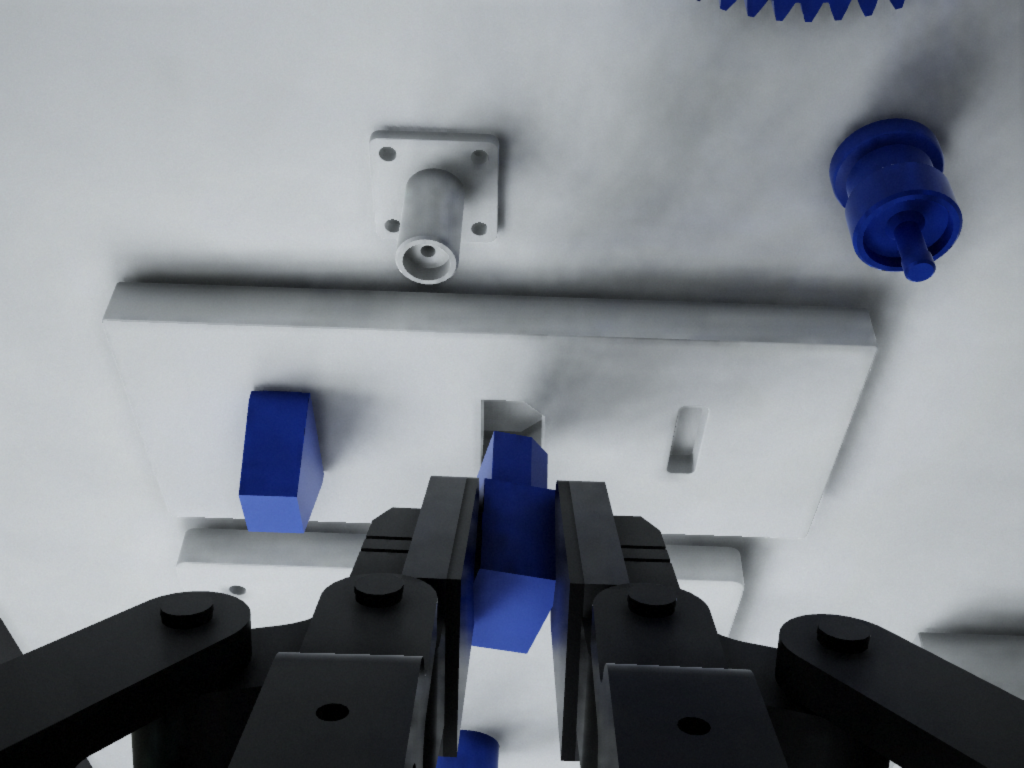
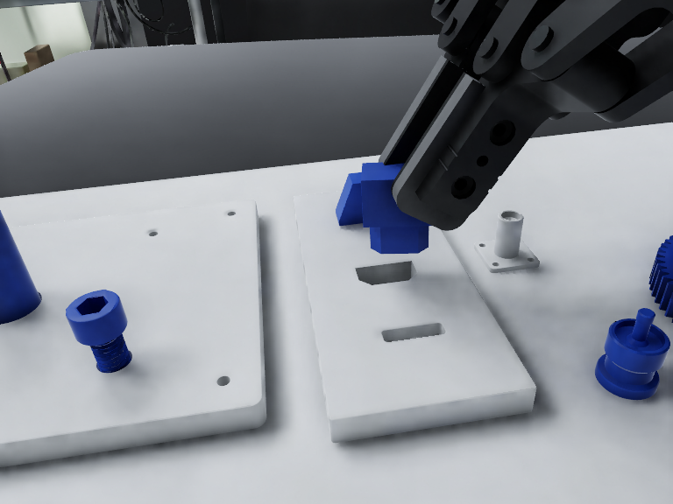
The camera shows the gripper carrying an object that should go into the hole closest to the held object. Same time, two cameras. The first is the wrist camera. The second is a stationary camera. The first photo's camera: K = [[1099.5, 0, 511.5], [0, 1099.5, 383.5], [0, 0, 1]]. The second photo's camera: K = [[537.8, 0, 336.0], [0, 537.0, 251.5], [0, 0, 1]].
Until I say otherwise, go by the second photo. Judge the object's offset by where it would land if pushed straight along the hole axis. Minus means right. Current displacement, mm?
-3.9 mm
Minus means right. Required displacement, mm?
3.9 mm
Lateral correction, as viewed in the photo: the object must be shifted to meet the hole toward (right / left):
Left
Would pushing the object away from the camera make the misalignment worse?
Yes
